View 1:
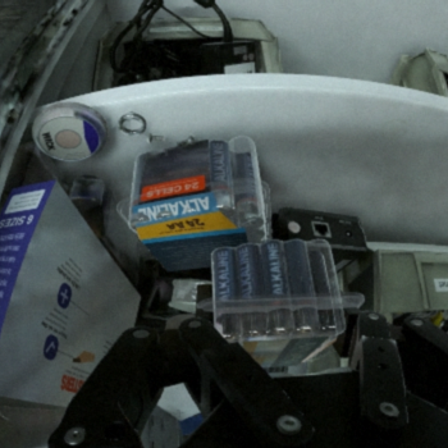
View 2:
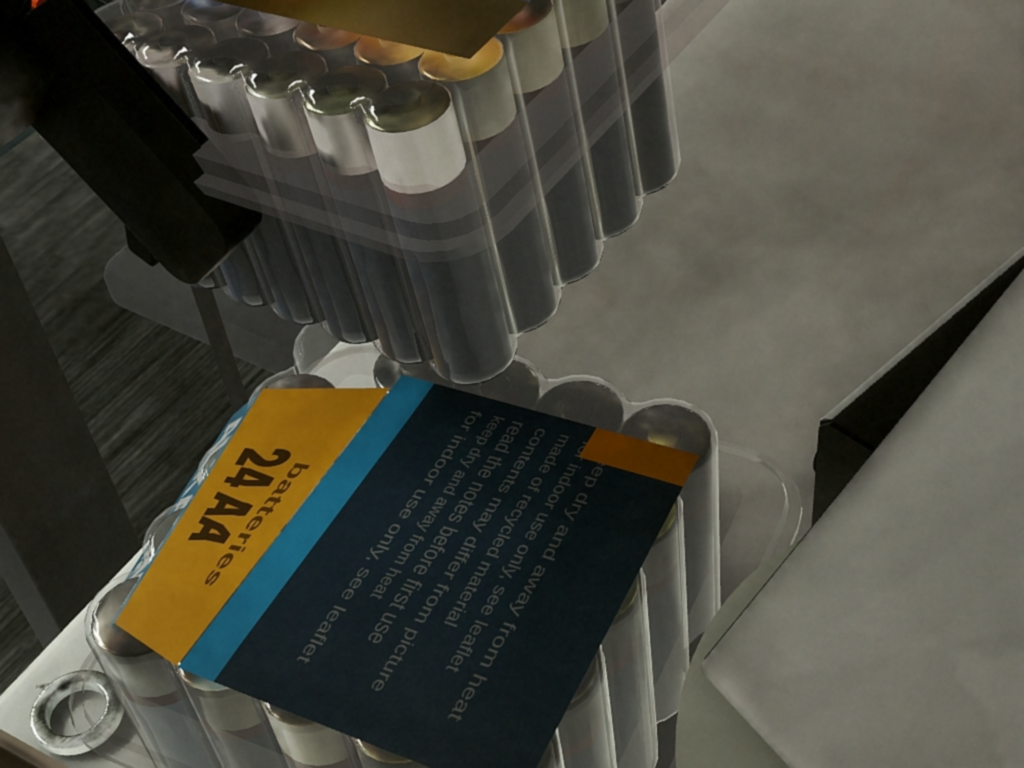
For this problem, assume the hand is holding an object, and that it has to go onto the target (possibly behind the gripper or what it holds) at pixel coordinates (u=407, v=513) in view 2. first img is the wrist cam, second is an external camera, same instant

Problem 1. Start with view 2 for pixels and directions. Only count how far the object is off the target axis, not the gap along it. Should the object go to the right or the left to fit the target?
It should go to the left.
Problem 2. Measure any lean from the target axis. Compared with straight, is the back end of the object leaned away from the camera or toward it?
Away from the camera
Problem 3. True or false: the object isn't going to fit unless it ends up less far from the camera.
True
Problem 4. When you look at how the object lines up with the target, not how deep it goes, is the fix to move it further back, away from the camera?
No
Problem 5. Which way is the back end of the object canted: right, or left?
It's canted left.
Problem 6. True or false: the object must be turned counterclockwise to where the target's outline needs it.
True
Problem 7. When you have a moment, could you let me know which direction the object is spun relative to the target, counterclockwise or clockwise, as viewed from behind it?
Clockwise
